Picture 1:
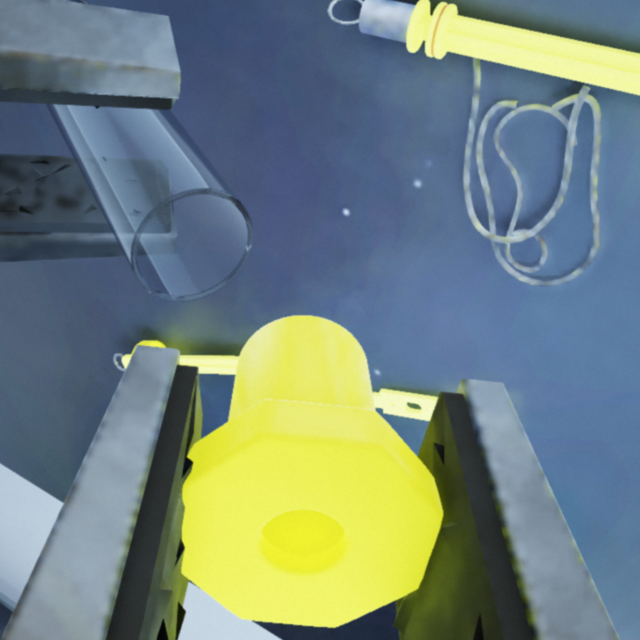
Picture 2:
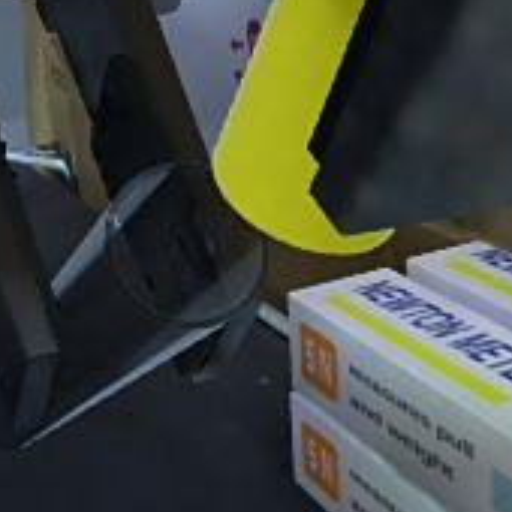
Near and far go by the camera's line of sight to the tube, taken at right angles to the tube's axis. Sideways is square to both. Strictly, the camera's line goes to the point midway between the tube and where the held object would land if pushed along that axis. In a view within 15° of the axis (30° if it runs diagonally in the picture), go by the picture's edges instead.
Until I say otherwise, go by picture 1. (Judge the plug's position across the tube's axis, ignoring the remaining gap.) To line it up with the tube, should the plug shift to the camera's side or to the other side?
the camera's side
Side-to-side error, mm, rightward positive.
3.0 mm
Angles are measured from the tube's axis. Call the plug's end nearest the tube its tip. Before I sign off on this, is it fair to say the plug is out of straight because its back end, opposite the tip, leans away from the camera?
No
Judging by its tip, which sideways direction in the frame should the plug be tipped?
Left
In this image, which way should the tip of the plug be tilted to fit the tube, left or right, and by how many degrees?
Left, 18 degrees
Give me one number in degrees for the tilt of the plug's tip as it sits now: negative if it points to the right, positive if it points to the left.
-18°
